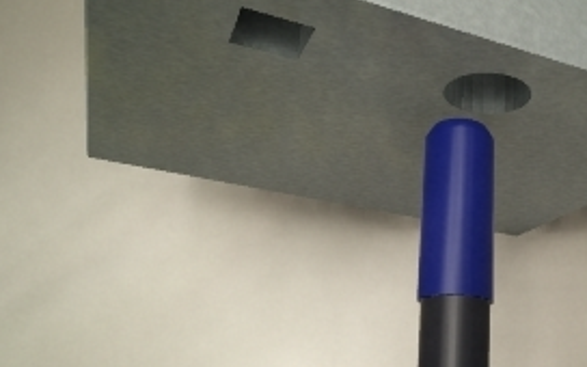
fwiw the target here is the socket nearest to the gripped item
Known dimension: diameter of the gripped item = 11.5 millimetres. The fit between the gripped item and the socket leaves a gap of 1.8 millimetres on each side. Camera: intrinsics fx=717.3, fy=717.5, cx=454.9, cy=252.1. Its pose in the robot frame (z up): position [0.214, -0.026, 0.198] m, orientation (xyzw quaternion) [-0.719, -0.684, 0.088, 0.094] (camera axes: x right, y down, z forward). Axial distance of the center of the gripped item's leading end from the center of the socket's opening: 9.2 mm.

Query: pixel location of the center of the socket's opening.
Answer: [487, 94]
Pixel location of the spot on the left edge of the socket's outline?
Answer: [443, 93]
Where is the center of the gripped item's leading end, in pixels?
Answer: [459, 130]
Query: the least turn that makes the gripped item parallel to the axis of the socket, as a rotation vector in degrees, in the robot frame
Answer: [0, 0, -1]
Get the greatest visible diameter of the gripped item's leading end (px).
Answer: 66 px
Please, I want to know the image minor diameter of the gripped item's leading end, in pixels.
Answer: 28 px
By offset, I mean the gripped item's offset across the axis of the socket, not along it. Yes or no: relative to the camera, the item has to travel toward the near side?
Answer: No
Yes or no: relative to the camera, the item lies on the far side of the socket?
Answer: No
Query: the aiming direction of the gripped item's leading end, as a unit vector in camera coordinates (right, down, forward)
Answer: [0.03, -0.97, 0.26]
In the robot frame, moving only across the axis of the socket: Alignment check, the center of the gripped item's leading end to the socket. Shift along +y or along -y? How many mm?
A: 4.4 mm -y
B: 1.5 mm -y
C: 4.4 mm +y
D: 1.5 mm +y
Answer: C
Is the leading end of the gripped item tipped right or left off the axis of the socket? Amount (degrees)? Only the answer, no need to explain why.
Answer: left, 0.9°
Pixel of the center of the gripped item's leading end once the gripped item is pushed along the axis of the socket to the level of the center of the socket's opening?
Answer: [462, 78]
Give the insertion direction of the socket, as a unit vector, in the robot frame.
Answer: [-1.00, 0.09, 0.00]
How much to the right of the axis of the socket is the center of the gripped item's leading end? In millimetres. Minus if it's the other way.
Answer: -4.3
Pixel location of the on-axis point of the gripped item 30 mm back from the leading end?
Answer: [454, 315]
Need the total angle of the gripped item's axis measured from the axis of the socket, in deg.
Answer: 0.9°
